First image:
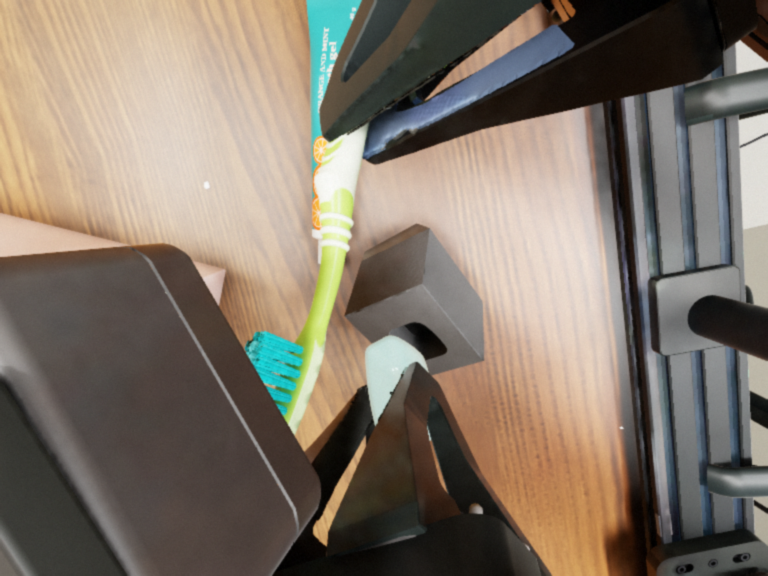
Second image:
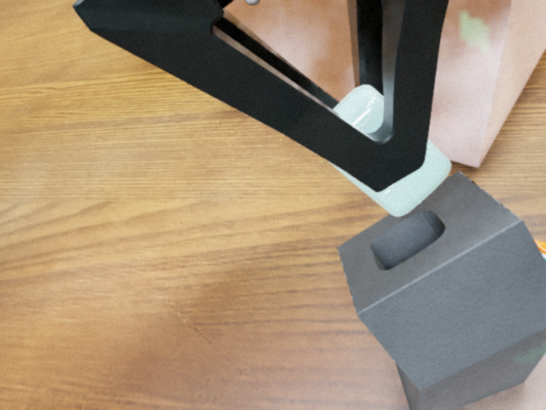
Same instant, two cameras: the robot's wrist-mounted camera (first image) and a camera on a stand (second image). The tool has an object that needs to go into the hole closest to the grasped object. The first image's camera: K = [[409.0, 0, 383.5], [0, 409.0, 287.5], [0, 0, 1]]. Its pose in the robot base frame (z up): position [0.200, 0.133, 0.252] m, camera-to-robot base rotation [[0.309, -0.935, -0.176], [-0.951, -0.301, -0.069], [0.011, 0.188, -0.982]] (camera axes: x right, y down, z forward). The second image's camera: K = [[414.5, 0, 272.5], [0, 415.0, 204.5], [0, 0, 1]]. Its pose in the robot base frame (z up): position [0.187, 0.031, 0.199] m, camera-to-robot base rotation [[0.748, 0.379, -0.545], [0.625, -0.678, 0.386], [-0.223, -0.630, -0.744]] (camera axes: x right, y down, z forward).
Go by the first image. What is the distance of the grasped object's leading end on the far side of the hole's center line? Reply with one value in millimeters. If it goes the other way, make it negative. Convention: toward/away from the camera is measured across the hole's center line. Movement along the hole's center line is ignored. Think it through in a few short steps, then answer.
The first image: leading end at [392, 349], hole at [416, 342]
The second image: leading end at [419, 185], hole at [405, 238]
Let g be the gap along the axis, d the offset away from the first image's camera, and s the offset to the right in the first image
s ≈ -9.3 mm
In the first image it looks 3.9 mm out along the axis: 0.77 g + 0.64 d + 0.02 s = 3.9
In the second image it looks 12.1 mm across the axis (right is positive): -0.75 d - 0.66 s = 12.1
Solving: g = 11.9 mm, d = -7.9 mm
Answer: -7.9

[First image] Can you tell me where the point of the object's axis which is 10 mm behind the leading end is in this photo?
[396, 371]

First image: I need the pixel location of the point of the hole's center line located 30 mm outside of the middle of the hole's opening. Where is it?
[409, 404]

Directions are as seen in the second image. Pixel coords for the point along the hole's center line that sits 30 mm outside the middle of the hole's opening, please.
[354, 165]

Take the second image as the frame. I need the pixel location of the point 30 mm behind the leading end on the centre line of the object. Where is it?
[354, 126]

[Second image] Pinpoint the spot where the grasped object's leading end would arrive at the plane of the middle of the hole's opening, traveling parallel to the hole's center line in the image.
[437, 214]

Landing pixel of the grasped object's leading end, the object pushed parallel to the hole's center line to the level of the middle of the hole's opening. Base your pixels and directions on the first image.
[396, 327]

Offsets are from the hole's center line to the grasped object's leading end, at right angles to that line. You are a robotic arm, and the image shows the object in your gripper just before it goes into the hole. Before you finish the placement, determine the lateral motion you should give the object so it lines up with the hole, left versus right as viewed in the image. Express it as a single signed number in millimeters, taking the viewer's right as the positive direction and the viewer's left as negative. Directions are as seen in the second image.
-12.0 mm

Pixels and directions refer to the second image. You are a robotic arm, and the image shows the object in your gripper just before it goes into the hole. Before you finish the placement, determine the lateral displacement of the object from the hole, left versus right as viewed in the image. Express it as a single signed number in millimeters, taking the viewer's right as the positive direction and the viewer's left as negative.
+12.0 mm
